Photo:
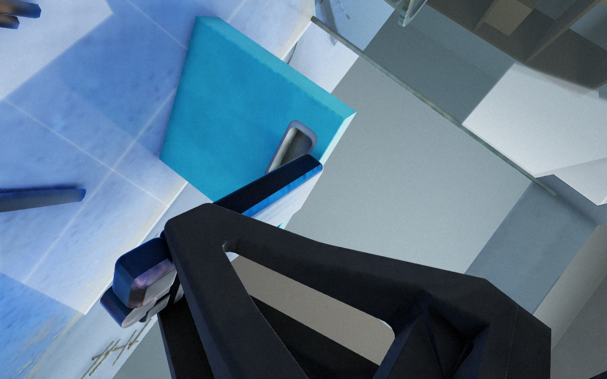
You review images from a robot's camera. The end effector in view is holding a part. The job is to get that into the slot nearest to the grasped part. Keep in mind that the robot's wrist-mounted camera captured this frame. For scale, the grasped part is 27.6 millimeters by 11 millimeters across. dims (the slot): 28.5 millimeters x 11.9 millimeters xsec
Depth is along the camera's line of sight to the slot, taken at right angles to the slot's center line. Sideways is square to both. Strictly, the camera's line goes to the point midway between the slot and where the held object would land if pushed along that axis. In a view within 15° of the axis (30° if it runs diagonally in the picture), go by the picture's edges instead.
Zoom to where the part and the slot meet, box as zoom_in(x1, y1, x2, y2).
zoom_in(80, 40, 410, 370)
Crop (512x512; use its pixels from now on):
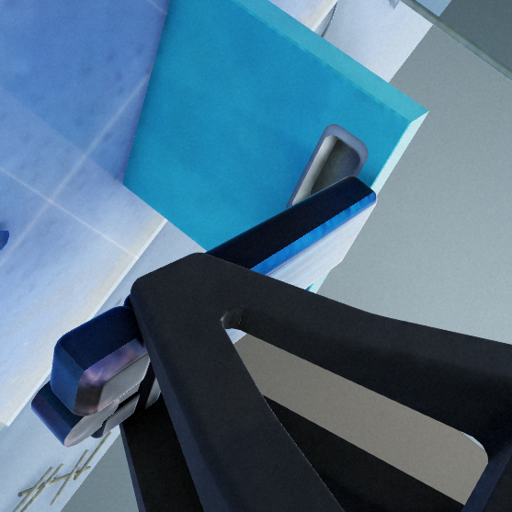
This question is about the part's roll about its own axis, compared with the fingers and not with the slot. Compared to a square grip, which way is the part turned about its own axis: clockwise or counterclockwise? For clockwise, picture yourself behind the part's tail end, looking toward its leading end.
Clockwise
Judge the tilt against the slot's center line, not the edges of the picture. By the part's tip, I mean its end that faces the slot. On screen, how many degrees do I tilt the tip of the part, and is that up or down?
4°, up
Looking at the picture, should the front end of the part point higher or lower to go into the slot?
higher
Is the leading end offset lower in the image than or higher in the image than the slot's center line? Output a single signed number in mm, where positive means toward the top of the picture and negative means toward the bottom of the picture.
-11.7
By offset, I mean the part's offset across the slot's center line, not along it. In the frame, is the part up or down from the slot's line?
It's down from the line in the frame.
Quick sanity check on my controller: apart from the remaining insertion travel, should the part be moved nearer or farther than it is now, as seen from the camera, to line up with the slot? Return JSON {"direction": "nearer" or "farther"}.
{"direction": "farther"}
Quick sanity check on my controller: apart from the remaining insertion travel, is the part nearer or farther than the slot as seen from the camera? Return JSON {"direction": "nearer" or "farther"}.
{"direction": "nearer"}
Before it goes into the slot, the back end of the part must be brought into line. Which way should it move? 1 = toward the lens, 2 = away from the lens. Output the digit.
1
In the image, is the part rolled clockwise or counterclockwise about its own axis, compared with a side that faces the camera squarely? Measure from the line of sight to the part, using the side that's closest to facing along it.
Counterclockwise
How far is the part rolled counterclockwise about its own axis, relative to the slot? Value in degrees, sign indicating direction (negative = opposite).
0
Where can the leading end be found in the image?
[347, 218]
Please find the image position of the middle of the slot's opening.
[324, 183]
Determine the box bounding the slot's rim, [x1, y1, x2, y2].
[289, 130, 364, 231]
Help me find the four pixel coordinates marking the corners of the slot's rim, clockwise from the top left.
[328, 130], [364, 155], [320, 231], [289, 208]
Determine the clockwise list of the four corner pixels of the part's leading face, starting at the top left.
[353, 170], [383, 194], [342, 261], [316, 240]
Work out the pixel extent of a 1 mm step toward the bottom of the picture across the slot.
3.5
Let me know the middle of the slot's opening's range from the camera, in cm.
15.0 cm
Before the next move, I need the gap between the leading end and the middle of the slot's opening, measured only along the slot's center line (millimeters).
3.8 mm
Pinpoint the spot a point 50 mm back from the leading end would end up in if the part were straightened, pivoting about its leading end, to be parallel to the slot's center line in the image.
[241, 307]
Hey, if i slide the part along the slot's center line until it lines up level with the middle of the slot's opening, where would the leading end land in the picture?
[353, 213]
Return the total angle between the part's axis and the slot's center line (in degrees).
6 deg
